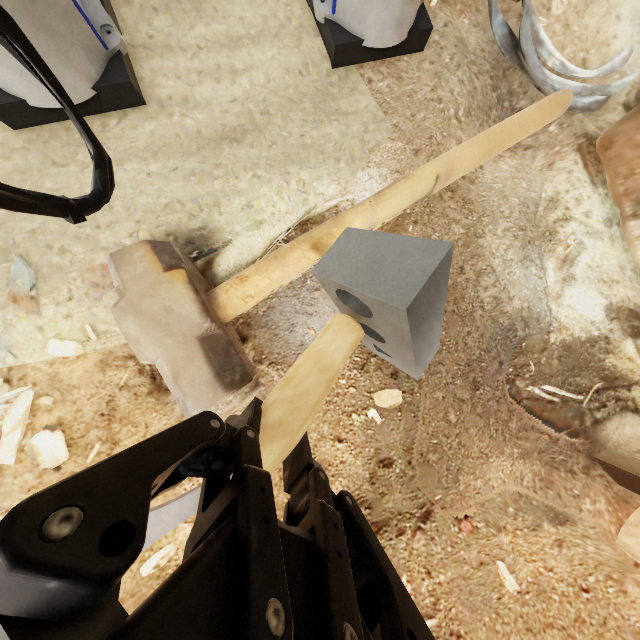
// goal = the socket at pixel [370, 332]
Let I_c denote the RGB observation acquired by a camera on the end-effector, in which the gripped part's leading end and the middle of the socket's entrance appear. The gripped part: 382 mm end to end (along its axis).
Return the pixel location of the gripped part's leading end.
[349, 323]
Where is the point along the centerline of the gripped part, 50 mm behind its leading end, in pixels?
[315, 372]
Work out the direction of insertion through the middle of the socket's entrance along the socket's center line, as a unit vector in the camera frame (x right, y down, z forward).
[0.61, -0.78, 0.11]
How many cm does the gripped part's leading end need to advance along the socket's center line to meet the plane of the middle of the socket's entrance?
1.0 cm
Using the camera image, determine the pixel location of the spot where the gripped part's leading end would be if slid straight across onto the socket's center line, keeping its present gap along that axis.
[364, 340]
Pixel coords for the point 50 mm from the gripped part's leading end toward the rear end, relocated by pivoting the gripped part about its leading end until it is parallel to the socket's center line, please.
[313, 370]
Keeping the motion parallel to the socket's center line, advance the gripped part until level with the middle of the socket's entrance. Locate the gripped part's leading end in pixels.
[355, 315]
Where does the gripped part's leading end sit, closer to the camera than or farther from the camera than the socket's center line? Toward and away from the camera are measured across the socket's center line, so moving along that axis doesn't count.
Closer
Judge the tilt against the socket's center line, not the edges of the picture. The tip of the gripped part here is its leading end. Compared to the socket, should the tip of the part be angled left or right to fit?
Right.
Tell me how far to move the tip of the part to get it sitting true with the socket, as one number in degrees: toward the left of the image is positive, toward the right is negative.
-3°
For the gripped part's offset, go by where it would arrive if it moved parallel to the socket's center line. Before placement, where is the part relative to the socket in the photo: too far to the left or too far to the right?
It's too far to the left.
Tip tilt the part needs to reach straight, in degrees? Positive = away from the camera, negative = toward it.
-12°
